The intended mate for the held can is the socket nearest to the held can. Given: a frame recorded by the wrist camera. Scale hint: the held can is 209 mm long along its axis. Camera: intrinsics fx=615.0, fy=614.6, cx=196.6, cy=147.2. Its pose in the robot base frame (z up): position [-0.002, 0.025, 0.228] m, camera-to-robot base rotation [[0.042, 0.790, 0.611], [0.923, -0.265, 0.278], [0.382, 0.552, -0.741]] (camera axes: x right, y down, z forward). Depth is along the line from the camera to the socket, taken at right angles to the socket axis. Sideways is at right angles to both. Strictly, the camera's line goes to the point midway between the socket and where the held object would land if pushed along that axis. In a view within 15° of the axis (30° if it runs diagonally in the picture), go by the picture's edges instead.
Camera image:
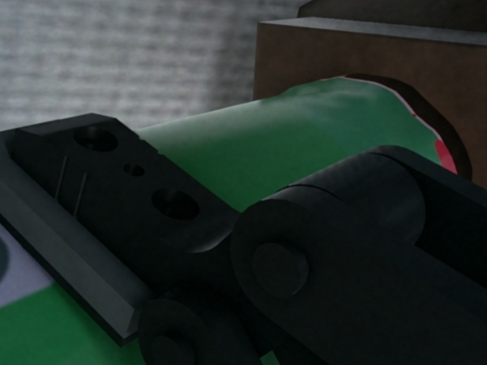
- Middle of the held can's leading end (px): (347, 184)
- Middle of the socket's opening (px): (364, 174)
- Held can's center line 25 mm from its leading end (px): (309, 204)
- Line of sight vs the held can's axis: 30 deg
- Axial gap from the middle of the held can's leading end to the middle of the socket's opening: 23.1 mm
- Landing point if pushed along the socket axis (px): (374, 168)
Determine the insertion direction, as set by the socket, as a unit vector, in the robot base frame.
[0.33, 0.83, -0.44]
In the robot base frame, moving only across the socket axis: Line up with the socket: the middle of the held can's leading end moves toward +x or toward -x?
+x
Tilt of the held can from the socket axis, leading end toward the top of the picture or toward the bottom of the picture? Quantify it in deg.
1 deg down
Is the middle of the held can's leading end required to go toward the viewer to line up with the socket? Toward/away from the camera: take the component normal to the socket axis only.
No
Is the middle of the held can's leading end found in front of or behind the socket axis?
In front
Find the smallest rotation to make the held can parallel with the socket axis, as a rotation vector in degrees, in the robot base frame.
[-1, 1, 0]
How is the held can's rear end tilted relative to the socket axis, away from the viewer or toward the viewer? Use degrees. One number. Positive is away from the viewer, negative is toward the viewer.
+1
